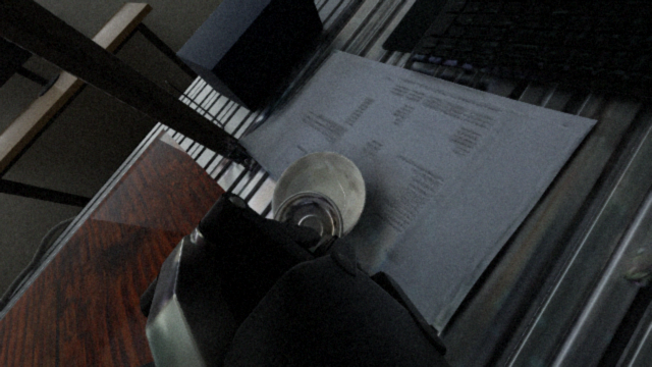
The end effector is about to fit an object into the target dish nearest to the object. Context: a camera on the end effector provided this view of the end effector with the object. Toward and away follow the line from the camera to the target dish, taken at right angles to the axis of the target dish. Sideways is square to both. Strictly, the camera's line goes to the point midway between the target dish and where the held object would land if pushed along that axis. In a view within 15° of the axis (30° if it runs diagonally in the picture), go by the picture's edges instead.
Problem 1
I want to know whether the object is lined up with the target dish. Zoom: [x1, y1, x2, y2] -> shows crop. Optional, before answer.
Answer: [160, 47, 480, 367]
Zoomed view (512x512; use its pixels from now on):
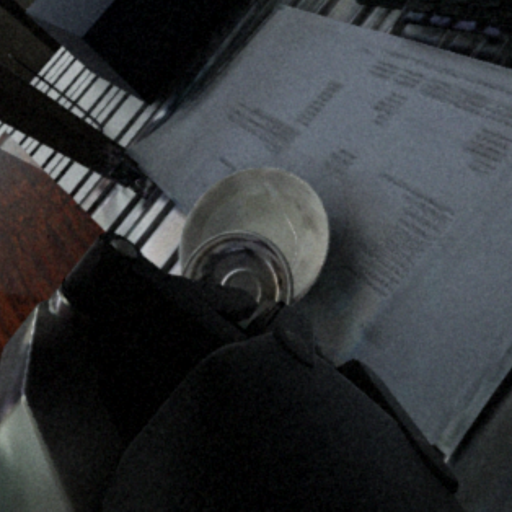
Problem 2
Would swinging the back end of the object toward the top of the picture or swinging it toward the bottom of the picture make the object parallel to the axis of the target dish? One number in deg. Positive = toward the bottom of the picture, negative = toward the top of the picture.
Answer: -1
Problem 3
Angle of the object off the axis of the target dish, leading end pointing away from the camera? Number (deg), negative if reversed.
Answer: 6
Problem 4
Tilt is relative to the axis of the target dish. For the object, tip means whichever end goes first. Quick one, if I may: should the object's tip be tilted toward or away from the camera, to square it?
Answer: Toward
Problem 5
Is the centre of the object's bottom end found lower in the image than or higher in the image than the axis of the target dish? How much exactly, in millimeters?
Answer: 29.3 mm lower
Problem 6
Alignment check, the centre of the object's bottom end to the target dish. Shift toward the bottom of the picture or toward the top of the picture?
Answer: Up
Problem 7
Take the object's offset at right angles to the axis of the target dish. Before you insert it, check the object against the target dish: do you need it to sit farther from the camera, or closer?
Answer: Farther
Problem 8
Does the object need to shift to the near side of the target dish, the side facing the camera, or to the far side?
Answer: far
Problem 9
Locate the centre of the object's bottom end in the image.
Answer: (242, 292)
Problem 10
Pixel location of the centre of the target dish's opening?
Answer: (247, 237)
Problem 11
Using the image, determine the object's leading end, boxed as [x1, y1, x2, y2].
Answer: [204, 251, 282, 336]
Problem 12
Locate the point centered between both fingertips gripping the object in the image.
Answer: (274, 324)
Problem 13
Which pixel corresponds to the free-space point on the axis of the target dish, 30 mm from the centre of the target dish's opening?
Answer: (224, 219)
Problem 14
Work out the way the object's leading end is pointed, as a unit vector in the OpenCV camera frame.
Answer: [0.29, 0.32, 0.90]
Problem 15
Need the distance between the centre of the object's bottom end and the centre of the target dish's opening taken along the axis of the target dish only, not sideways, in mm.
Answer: 4.2
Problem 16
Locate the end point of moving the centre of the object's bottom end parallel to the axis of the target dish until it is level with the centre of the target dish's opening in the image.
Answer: (245, 293)
